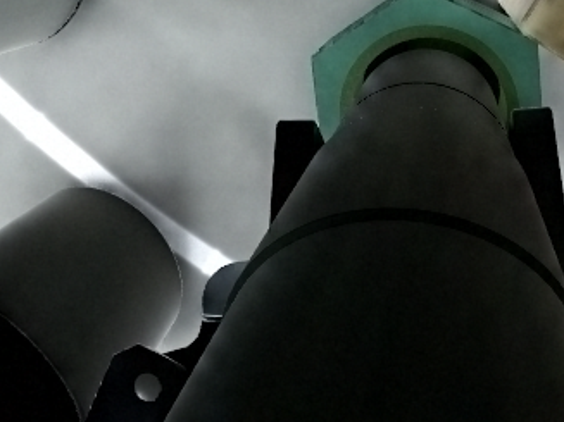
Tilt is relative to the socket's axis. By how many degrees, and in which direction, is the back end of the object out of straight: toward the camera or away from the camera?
2°, toward the camera
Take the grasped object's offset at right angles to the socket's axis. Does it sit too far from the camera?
Yes.
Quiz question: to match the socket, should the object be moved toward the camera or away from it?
Toward it
